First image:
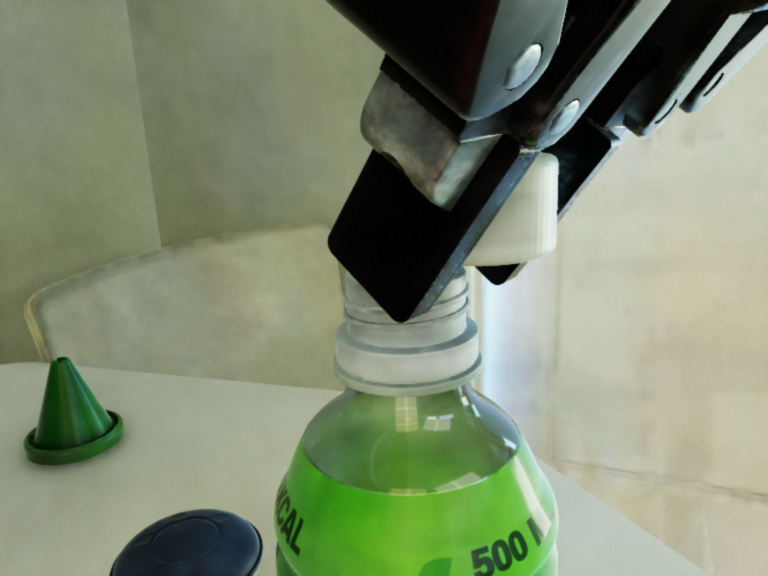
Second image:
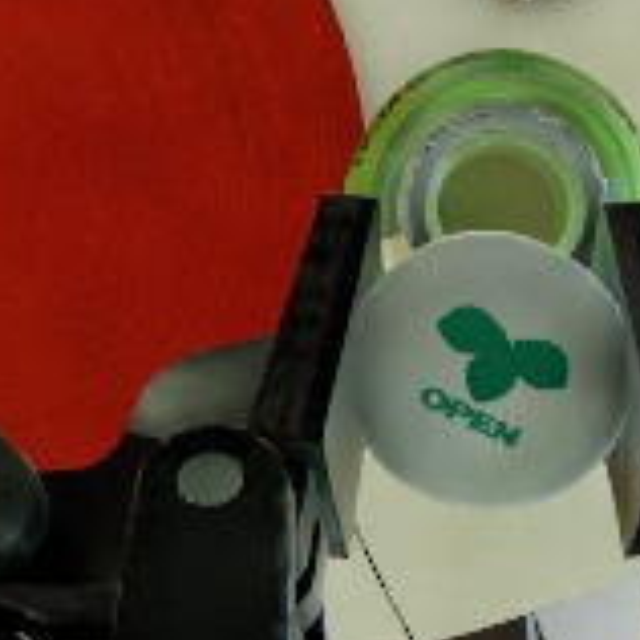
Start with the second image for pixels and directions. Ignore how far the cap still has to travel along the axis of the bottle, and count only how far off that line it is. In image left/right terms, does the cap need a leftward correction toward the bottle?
No

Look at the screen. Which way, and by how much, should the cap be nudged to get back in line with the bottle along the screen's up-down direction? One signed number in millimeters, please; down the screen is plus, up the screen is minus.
-17.7 mm

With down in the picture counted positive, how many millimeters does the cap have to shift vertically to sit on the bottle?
-17.7 mm

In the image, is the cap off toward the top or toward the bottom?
Bottom
